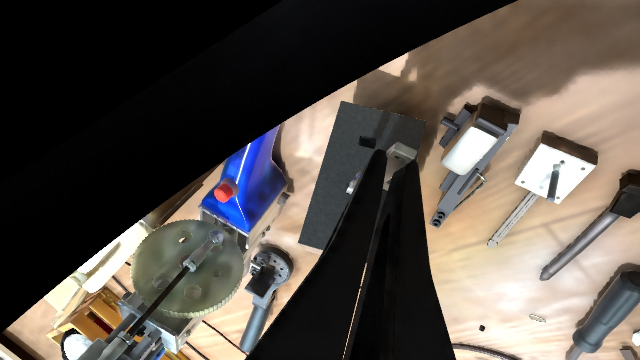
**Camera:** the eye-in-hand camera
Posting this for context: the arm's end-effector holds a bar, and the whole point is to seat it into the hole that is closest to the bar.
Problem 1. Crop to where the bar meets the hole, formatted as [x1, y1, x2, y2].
[310, 140, 410, 240]
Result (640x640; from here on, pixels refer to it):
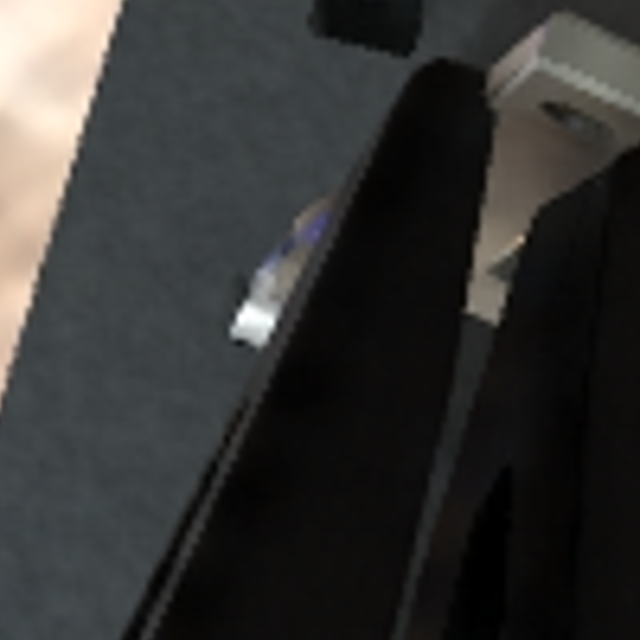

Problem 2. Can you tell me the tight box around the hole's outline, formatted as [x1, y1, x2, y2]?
[216, 267, 348, 367]

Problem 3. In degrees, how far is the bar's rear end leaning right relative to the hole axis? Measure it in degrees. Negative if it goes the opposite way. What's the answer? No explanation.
6

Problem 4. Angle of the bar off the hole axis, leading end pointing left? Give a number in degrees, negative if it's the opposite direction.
6

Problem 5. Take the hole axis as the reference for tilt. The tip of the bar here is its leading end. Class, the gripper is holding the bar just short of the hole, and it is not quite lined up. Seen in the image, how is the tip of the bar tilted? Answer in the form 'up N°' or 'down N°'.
up 8°

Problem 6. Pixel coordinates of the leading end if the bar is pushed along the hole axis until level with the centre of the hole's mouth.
(263, 365)

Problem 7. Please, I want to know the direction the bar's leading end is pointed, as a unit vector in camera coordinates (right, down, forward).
[-0.03, 0.11, 0.99]

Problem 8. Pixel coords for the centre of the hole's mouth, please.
(282, 316)

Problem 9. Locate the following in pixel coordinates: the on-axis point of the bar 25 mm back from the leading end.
(298, 305)

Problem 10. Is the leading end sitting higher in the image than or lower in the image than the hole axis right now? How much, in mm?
4 mm lower

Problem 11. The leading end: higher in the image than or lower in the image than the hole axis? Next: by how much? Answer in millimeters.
4 mm lower

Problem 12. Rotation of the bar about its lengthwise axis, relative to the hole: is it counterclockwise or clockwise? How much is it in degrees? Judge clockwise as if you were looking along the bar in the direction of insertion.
9° clockwise

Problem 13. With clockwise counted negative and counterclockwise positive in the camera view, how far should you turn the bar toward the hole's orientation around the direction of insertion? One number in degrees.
+9°

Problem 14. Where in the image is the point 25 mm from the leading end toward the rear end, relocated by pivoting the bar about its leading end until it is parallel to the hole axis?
(262, 255)

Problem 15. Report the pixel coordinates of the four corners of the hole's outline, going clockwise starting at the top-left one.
(236, 267), (348, 296), (328, 367), (216, 336)

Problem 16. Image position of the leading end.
(263, 333)

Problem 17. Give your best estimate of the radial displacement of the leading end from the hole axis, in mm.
5
